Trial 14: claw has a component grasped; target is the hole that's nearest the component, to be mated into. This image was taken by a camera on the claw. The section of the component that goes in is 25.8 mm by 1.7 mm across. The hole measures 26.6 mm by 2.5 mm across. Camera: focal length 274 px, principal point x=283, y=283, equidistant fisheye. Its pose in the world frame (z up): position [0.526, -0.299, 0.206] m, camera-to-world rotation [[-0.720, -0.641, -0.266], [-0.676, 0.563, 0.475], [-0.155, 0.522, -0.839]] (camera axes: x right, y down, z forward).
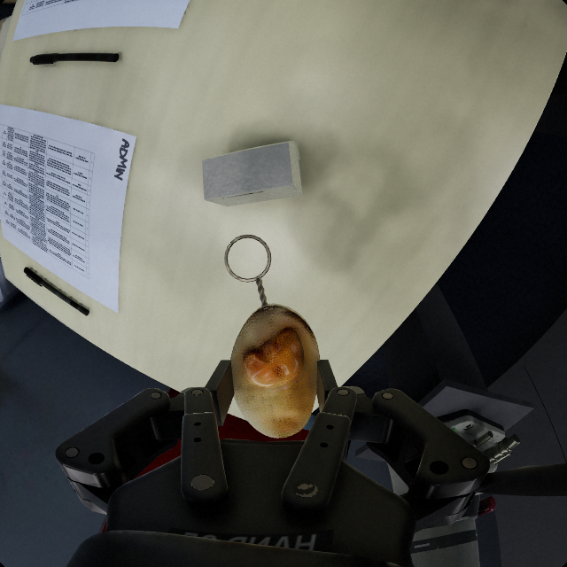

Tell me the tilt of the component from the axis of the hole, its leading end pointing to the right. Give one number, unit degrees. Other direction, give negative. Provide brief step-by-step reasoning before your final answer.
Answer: Leading end at x=245, y=234
50 mm back along its center line: x=254, y=324
If it were straight, that would be at x=255, y=325
The difference has a component of 0.9 px to the left
At about 1.79 px/mm, that's 0.9 / 1.79 = 0.5 mm
Its back end leans asin(0.5 / 50) = 1° that way, so its leading end points to the right
Final answer: 1

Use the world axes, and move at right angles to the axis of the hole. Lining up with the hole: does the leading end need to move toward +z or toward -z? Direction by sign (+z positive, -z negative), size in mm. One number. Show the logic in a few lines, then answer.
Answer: Move to the right ≈ 0.3 mm, along [-0.67, -0.67, -0.31]
Move further from the camera ≈ 14.8 mm, along [-0.10, 0.49, -0.86]
z: 0.3 × -0.31 + 14.8 × -0.86 = -12.8 mm
Final answer: -12.8

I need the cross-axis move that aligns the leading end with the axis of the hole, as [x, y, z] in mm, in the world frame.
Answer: [-1.6, 7.1, -12.9]

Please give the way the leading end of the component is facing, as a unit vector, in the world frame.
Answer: [0.73, -0.56, -0.39]

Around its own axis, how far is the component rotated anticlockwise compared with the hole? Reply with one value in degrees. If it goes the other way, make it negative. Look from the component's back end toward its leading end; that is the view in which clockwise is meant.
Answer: -11

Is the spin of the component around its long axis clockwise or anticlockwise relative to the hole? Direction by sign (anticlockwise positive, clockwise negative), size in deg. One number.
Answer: -11
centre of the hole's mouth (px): x=242, y=195
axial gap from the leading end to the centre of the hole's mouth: 25.1 mm
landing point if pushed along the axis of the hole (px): x=241, y=189
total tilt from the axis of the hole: 1°
